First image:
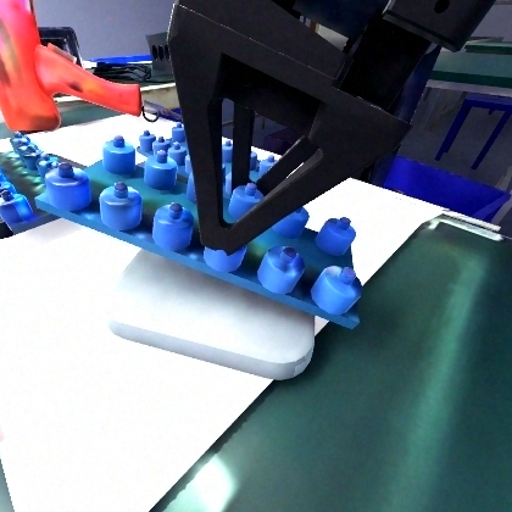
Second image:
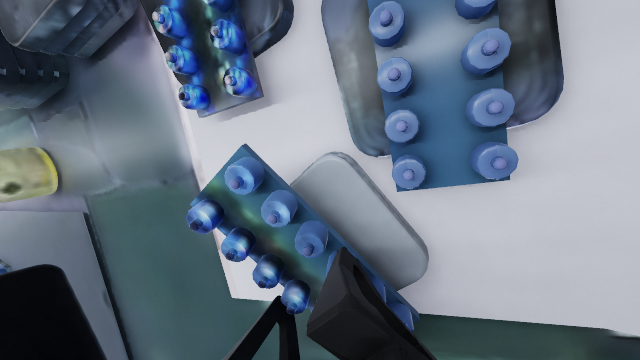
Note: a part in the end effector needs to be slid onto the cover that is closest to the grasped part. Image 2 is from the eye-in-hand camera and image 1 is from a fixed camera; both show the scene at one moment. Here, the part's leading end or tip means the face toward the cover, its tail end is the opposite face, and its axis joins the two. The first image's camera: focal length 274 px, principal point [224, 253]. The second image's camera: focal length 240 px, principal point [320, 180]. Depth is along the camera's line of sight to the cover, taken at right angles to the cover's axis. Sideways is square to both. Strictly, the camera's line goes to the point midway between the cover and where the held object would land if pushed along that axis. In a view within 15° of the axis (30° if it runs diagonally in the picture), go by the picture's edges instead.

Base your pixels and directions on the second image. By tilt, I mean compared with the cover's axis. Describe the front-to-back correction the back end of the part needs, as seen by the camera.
Leaning toward the camera
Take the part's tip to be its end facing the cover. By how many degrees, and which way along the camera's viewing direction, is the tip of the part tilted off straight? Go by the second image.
4° toward the camera
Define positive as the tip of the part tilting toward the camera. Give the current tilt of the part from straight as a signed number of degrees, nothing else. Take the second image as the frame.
4
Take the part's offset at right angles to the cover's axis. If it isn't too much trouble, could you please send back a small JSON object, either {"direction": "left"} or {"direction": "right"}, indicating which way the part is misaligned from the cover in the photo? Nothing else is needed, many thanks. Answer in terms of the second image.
{"direction": "left"}
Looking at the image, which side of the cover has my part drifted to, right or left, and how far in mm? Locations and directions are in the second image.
Left, 8.5 mm
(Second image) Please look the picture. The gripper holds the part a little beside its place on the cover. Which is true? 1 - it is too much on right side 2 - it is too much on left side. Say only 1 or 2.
2
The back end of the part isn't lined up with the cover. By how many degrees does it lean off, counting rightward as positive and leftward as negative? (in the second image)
+12°
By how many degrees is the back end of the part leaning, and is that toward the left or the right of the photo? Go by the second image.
12°, toward the right.
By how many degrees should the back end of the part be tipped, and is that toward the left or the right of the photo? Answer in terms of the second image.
12°, toward the left.
